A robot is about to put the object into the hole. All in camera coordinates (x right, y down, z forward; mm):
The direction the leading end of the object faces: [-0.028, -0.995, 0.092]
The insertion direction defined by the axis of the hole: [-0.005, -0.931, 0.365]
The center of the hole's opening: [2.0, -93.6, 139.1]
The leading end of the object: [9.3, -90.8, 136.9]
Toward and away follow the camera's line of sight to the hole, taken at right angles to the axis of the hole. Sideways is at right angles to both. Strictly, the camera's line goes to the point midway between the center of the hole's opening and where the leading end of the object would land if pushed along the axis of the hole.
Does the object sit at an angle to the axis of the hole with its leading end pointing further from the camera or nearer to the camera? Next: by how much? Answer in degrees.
Nearer, 16 degrees
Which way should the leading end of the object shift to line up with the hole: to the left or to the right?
Left
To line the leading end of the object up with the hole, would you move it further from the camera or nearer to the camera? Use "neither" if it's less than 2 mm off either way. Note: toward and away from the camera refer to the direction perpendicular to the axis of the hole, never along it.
neither
